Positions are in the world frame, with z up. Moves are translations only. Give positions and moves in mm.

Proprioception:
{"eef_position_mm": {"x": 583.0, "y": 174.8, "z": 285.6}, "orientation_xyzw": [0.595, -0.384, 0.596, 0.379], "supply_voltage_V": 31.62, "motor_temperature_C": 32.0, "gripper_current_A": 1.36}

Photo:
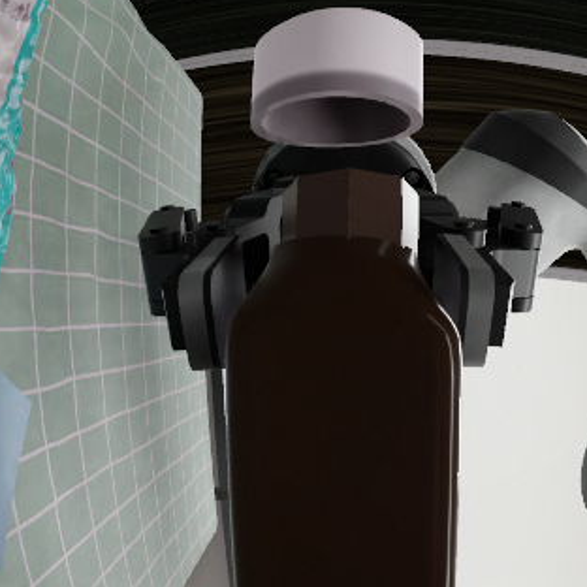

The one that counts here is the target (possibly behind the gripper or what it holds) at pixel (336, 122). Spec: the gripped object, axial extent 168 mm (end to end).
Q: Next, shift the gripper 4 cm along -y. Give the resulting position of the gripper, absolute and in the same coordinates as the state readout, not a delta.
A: {"x": 583.0, "y": 134.8, "z": 285.6}
